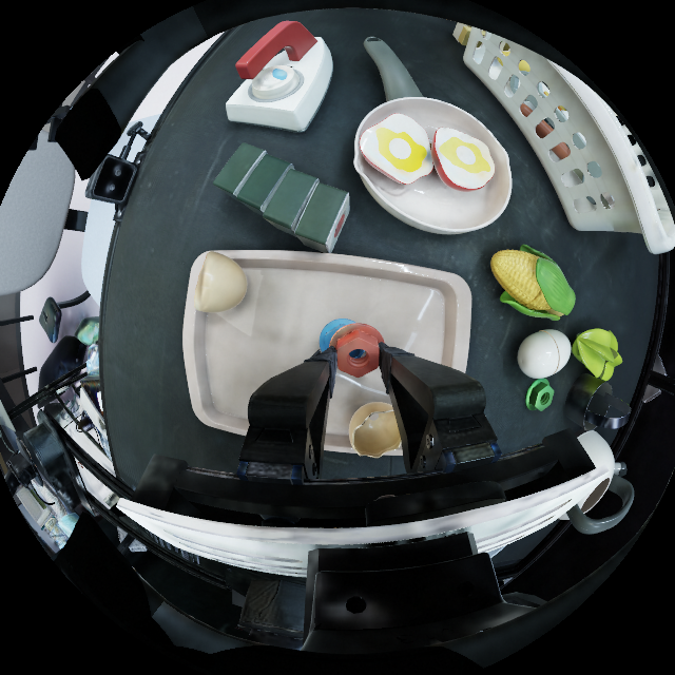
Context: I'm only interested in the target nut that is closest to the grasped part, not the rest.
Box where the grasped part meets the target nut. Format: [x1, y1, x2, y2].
[290, 300, 400, 410]
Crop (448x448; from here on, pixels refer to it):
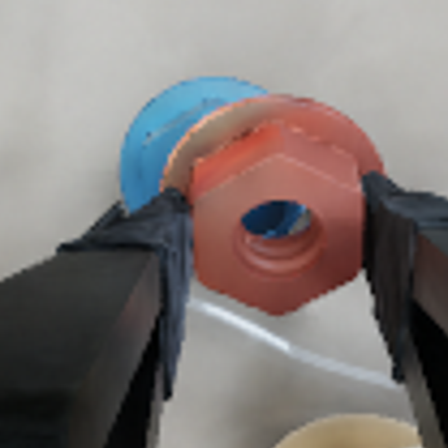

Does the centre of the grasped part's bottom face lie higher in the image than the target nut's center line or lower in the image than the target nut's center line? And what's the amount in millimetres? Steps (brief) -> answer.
Leading end at (273, 196), target nut at (213, 186)
Gap along the axis ≈ 14.9 mm
Pushed straight on, it lands at (271, 177)
Its miss has a component of 9.5 px up in the image
Scale that way ≈ 5.87 px/mm
Offset = 9.5 / 5.87 = 1.6 mm
So: higher, 1.6 mm

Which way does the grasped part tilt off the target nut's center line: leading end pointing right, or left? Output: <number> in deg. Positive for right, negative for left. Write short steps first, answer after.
Leading end at (273, 196)
10 mm back along its center line: (277, 229)
If it were straight, that would be at (276, 211)
The difference has a component of 2.1 px right
At about 7.05 px/mm, that's 2.1 / 7.05 = 0.3 mm
Its back end leans asin(0.3 / 10) = 2° that way, so its leading end points left
So: -2

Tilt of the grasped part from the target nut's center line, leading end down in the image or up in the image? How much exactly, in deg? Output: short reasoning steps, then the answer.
Leading end at (273, 196)
10 mm back along its center line: (277, 229)
If it were straight, that would be at (276, 211)
The difference has a component of 18.8 px down in the image
At about 6.78 px/mm, that's 18.8 / 6.78 = 2.8 mm
Its back end leans asin(2.8 / 10) = 16° that way, so its leading end points up in the image
So: up, 16°
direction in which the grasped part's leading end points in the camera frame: [0.02, -0.44, 0.90]
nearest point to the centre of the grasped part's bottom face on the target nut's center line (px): (210, 206)
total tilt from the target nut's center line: 16°
